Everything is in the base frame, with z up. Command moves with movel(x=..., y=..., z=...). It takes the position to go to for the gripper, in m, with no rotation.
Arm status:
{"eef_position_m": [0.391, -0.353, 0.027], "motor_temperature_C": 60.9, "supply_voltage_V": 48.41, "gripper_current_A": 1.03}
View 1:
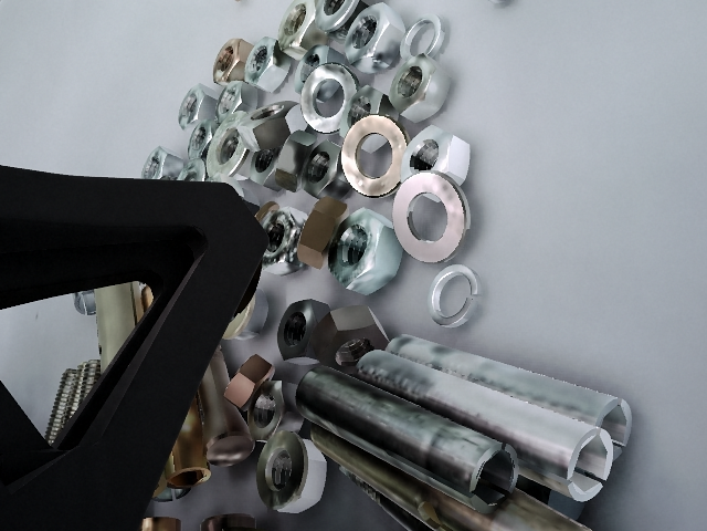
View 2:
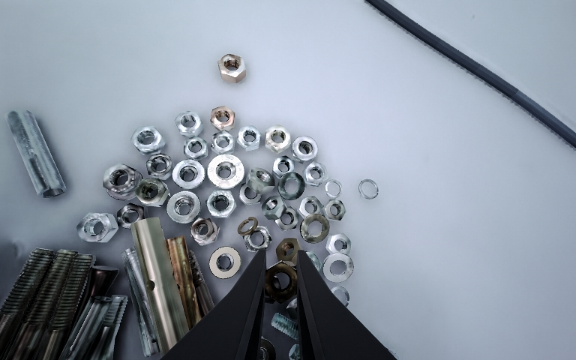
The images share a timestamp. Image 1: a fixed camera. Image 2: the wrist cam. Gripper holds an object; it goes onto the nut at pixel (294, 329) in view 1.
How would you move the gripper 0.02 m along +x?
movel(x=0.411, y=-0.353, z=0.027)
